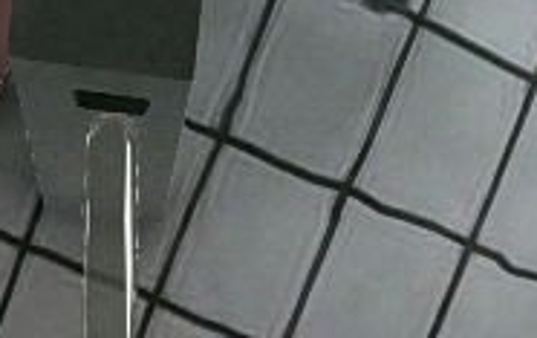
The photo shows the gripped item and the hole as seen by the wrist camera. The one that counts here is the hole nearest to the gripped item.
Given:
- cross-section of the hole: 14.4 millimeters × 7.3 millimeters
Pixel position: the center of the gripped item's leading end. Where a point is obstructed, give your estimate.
[112, 115]
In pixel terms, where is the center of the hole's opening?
[110, 103]
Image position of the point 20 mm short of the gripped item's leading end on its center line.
[110, 227]
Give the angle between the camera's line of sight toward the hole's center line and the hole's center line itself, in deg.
66
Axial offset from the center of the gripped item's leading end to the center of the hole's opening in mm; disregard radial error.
3.4 mm
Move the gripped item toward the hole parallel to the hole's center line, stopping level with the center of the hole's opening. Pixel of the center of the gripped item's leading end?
[114, 95]
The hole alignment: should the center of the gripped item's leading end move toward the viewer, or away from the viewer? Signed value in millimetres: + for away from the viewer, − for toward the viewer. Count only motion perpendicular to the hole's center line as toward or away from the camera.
+3.1
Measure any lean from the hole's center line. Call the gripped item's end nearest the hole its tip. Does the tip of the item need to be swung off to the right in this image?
Yes.
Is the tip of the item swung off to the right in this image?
No.
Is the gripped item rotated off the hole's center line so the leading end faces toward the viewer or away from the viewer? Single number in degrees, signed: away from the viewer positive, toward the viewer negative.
-1
